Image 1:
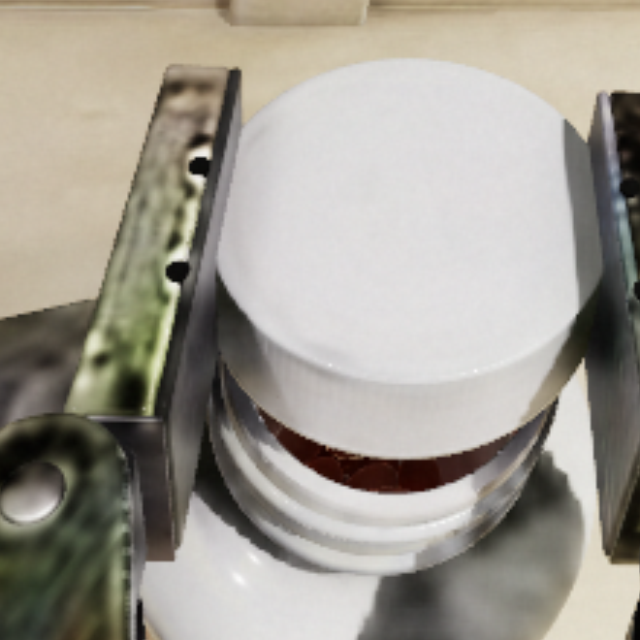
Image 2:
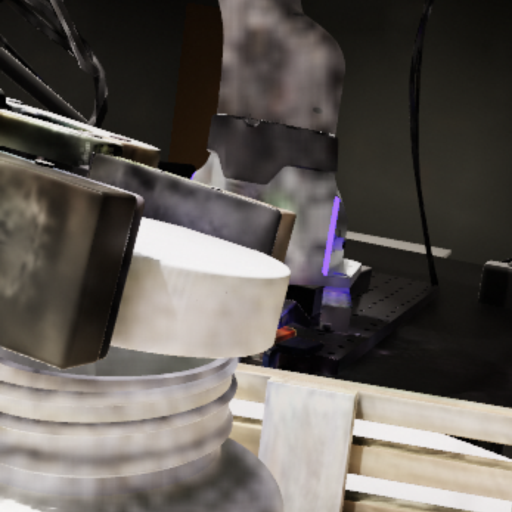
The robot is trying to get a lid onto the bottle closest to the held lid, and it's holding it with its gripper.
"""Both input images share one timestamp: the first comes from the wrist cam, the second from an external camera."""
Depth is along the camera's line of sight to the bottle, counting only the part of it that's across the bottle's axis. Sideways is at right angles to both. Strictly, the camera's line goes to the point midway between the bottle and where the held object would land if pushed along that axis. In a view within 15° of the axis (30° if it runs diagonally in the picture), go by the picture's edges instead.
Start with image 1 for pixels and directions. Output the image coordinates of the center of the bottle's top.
[395, 332]

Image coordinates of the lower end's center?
[407, 272]

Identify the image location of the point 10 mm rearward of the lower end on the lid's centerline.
[413, 207]

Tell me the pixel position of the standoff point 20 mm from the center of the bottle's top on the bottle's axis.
[423, 225]

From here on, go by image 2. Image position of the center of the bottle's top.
[116, 343]

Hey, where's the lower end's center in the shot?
[139, 312]

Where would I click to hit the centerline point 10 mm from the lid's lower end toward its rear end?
[155, 248]

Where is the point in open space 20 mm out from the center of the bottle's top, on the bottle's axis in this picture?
[127, 212]

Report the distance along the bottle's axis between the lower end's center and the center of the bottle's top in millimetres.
5.6 mm

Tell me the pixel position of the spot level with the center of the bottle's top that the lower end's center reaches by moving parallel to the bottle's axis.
[135, 349]

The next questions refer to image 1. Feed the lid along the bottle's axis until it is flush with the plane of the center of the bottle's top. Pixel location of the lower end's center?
[400, 300]

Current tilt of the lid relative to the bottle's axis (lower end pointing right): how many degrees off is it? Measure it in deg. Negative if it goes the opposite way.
6

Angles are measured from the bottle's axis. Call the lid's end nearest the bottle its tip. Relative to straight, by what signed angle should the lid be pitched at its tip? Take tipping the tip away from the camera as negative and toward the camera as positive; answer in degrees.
-6°

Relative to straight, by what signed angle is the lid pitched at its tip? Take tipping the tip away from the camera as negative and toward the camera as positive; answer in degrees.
+6°

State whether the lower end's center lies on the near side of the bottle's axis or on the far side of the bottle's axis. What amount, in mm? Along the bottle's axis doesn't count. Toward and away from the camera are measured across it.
3.6 mm to the far side
